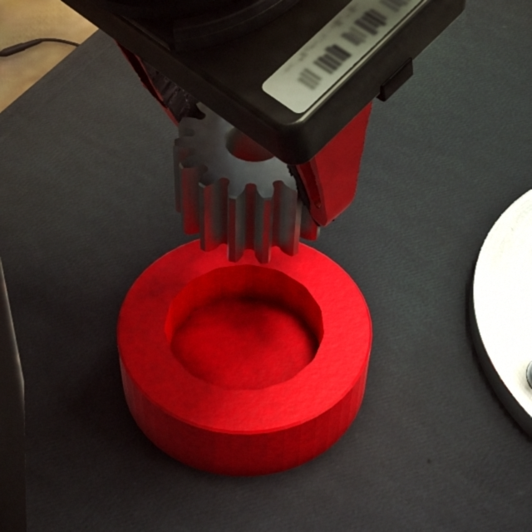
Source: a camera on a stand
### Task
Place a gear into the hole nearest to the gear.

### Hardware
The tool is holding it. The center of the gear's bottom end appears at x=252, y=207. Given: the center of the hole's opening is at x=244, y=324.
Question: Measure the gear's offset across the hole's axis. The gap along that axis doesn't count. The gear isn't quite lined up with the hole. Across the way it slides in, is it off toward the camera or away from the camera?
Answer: away
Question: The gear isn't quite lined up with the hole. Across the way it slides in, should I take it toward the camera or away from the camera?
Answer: toward
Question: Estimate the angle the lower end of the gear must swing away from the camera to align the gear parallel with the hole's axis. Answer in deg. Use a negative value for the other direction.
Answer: -1
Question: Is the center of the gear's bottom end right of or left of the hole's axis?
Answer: right
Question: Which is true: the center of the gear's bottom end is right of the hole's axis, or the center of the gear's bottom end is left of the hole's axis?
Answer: right
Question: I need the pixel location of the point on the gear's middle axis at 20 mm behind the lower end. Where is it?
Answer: x=253, y=155
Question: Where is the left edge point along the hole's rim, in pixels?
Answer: x=164, y=324
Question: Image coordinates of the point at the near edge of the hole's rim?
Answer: x=243, y=390
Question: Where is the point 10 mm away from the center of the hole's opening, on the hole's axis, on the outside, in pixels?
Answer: x=244, y=302
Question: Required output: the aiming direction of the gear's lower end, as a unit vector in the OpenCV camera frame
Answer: [-0.03, 0.65, 0.76]
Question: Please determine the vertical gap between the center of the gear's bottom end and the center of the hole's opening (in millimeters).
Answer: 27.0 mm
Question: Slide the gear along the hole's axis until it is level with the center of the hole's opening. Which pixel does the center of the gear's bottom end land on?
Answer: x=251, y=270
